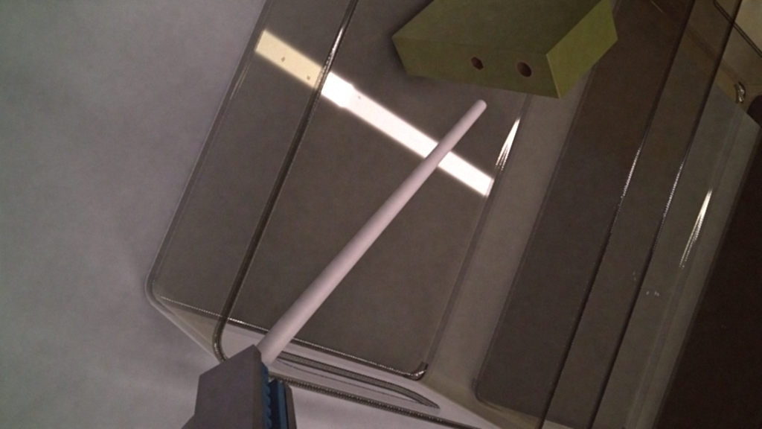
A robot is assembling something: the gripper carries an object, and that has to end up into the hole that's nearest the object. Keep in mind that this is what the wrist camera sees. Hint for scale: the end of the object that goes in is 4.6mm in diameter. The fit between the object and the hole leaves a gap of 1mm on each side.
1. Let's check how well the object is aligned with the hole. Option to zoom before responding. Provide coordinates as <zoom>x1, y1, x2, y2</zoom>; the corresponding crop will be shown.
<zoom>410, 40, 560, 190</zoom>
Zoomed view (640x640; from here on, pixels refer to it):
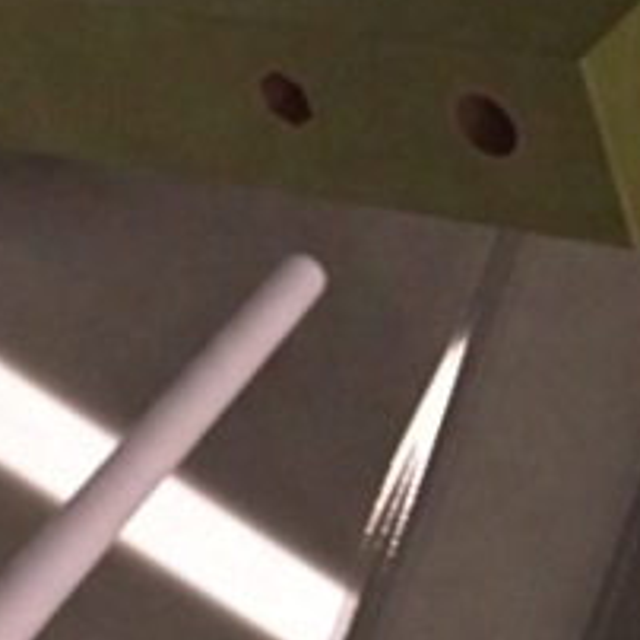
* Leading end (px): [308, 269]
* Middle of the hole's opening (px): [486, 125]
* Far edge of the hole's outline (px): [469, 141]
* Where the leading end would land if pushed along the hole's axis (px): [455, 125]
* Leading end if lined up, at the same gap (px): [338, 271]
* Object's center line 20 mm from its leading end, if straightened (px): [159, 414]

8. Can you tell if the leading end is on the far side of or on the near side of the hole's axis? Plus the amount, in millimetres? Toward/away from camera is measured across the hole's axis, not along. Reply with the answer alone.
Far side, 3 mm

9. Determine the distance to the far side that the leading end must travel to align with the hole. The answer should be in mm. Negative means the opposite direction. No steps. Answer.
-3

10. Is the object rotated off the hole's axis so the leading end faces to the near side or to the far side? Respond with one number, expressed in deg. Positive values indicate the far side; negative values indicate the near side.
+9

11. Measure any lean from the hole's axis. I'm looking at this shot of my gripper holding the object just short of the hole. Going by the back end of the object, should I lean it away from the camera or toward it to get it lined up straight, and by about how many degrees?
Away from the camera, 9°
